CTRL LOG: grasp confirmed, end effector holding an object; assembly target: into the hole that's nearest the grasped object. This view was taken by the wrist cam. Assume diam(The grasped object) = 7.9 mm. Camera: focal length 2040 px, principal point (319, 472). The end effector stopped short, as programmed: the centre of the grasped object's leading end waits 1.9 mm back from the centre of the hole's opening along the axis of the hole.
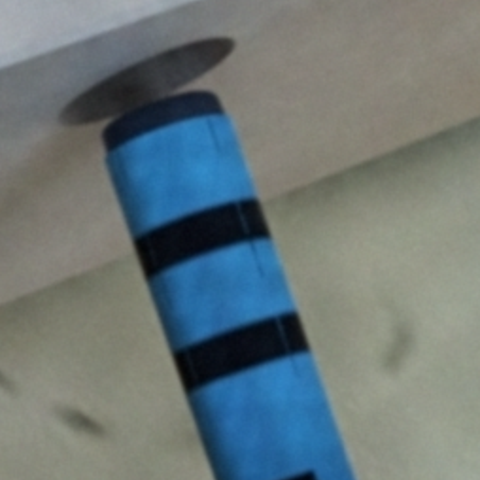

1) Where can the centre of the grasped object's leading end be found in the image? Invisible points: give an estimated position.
(157, 110)
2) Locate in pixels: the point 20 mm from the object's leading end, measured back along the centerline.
(268, 430)
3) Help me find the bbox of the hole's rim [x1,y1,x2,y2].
[56, 37, 235, 126]
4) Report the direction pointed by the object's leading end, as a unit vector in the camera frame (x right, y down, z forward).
[-0.33, -0.94, 0.01]
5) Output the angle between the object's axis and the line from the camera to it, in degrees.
79 deg
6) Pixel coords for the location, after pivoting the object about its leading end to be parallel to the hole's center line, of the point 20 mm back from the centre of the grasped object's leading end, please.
(297, 419)
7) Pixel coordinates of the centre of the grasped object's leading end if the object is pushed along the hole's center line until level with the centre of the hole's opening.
(144, 81)
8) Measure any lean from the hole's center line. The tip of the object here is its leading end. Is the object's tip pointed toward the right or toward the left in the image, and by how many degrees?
Toward the right, 5°
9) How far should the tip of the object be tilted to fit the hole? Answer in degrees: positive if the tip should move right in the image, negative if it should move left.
-5°
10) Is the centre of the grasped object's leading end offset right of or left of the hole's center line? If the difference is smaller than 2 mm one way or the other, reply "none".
none
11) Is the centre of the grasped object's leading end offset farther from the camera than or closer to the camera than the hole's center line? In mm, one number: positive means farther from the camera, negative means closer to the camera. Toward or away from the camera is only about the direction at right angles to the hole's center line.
-0.6
